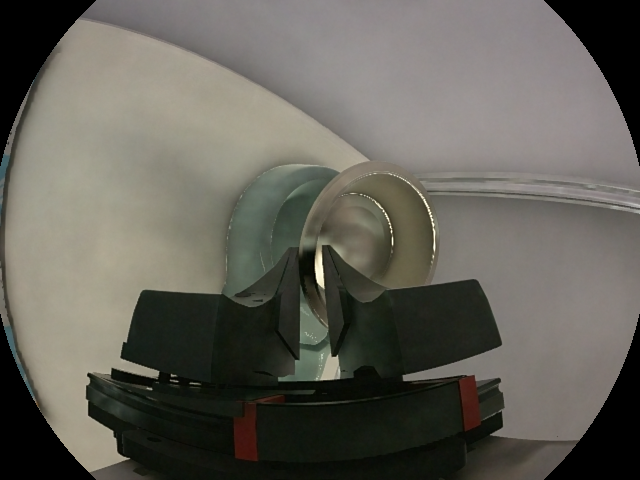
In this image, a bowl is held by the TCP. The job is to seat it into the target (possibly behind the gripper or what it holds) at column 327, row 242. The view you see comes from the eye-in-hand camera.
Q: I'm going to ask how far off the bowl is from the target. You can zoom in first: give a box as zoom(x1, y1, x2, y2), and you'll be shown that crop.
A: zoom(220, 140, 460, 380)
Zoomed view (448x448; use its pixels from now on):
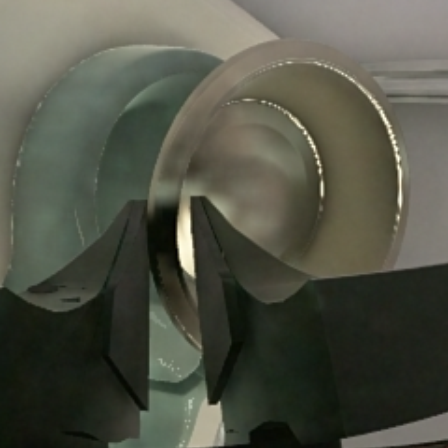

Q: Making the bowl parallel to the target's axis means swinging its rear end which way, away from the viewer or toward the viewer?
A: away

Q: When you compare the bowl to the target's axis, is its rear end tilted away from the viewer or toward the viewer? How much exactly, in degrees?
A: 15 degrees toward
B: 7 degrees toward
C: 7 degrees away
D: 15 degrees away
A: A

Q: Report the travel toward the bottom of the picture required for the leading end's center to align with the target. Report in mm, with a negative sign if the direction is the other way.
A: 0.3

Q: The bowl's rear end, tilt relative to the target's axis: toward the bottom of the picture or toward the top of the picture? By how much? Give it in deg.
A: down, 2 degrees

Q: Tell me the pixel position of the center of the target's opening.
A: (201, 191)

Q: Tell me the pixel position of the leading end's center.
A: (250, 199)

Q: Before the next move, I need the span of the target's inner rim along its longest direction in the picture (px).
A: 238 px

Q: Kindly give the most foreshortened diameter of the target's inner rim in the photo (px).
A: 178 px

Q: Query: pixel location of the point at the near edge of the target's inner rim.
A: (96, 172)

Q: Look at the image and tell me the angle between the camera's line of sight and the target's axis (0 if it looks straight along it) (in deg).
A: 43 degrees

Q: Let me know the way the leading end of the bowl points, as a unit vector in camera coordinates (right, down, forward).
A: [-0.43, -0.11, 0.90]

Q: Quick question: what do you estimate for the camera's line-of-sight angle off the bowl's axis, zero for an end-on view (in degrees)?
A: 35 degrees

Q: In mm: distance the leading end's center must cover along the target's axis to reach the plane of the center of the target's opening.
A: 32.9 mm

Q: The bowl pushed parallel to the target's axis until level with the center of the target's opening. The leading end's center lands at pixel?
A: (202, 191)

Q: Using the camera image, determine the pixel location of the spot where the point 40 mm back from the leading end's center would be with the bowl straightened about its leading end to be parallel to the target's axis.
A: (323, 212)
